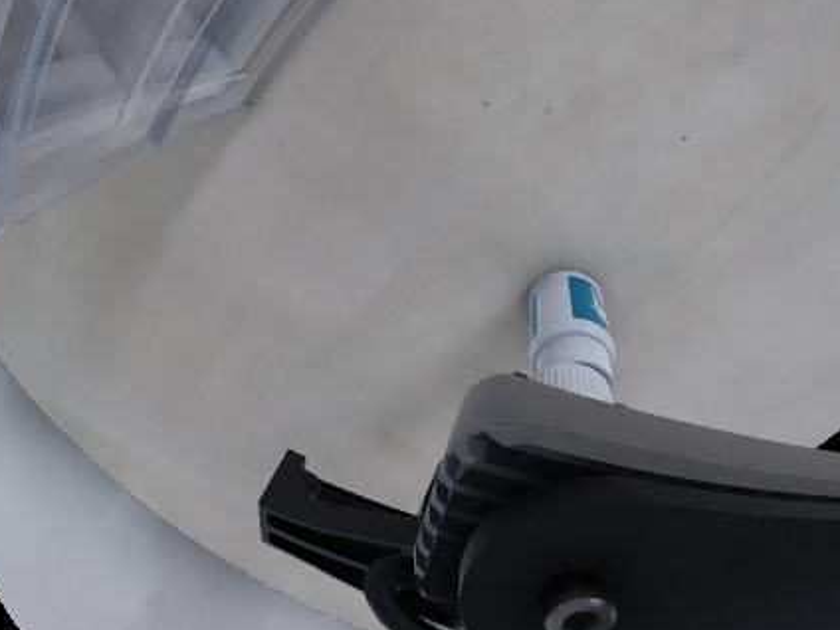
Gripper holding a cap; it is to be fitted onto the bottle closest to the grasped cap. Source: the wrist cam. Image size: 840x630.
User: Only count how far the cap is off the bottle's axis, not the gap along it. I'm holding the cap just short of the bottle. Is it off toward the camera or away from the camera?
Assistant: It's off away from the camera.

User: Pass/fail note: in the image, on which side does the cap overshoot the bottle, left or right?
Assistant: Left
